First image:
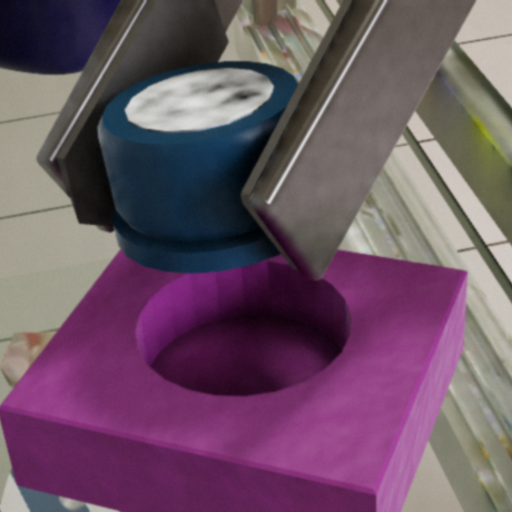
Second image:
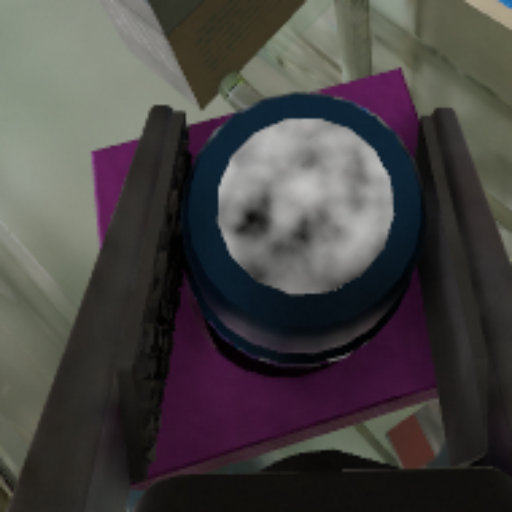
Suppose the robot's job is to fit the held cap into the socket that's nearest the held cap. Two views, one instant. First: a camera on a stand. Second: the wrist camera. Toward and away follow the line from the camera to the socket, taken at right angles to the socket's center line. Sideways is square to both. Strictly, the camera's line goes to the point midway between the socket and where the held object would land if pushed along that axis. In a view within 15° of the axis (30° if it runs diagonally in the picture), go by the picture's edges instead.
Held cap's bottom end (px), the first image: x=221, y=217
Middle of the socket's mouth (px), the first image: x=243, y=323
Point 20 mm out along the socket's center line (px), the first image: x=236, y=243
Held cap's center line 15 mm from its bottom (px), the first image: x=208, y=147
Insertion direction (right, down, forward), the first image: [0.07, 0.78, 0.62]
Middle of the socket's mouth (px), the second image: x=288, y=261
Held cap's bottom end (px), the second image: x=300, y=241
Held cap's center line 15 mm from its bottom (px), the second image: x=303, y=218
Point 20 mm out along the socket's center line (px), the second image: x=277, y=233
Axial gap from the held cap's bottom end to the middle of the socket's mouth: 23 mm
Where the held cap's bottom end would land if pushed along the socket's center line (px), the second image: x=311, y=272
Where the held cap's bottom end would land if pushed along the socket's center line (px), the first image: x=230, y=310
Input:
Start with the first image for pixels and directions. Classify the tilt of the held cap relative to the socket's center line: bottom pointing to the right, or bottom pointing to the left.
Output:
Right
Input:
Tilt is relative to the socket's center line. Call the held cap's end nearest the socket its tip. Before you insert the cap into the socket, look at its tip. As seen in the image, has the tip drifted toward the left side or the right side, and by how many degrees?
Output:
The right side, 5 degrees
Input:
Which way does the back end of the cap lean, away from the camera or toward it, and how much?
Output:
Away from the camera, 6 degrees.
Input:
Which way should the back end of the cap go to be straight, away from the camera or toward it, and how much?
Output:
Toward the camera, 6 degrees.
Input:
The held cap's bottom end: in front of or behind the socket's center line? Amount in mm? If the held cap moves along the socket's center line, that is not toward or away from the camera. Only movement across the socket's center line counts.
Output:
5 mm behind
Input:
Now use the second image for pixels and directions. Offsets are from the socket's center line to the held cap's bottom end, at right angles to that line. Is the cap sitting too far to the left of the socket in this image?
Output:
No
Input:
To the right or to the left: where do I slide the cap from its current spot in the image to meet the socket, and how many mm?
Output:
To the left, 4 mm
